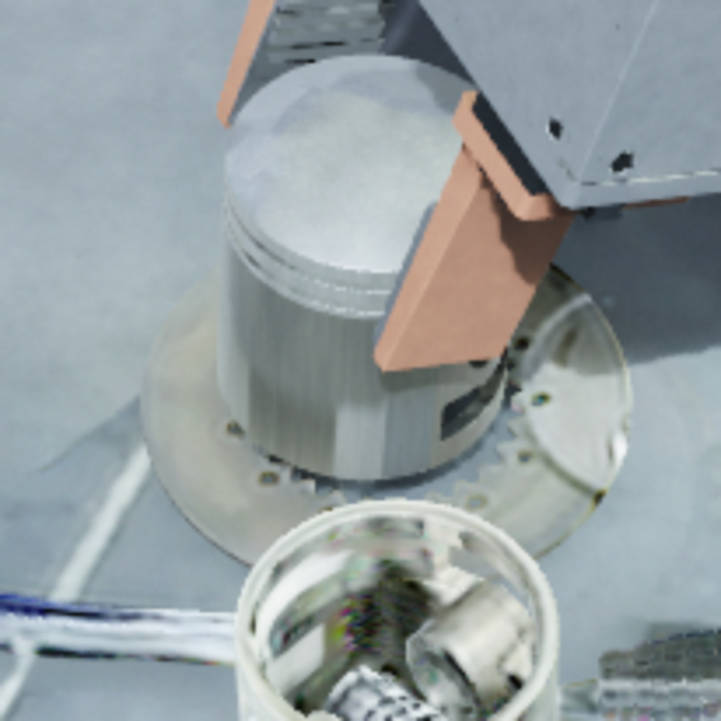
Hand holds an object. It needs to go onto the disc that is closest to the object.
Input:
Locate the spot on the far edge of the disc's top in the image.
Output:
[382, 211]
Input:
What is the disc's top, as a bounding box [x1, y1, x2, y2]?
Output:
[142, 213, 631, 595]
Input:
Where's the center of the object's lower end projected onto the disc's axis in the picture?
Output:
[385, 379]
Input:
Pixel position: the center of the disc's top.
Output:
[385, 398]
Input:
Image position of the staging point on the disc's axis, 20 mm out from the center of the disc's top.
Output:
[384, 334]
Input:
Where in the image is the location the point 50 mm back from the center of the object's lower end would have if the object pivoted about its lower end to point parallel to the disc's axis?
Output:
[358, 204]
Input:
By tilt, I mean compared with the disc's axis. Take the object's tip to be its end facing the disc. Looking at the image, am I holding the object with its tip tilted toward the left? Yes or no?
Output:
Yes
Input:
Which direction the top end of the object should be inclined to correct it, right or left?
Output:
It should be inclined to the left.
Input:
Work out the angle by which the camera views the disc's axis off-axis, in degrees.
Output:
39 degrees
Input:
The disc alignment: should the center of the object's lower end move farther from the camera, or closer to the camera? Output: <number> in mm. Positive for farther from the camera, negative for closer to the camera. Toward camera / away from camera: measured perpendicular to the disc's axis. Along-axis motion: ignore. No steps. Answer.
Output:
-2.3
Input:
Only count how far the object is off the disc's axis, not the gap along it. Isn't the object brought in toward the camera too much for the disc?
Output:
No
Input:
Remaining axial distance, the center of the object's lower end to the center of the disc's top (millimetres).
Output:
6.2 mm
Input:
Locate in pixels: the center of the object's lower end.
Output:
[360, 370]
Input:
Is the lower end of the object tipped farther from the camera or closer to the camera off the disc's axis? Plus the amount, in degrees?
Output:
Closer, 2 degrees
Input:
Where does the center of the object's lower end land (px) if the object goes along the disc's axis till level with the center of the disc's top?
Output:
[361, 389]
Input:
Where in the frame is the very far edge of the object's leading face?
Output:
[359, 263]
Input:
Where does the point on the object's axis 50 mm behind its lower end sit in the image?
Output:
[372, 197]
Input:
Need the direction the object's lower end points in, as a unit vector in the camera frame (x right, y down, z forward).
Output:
[0.00, 0.70, 0.71]
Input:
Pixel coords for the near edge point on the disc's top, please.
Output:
[388, 597]
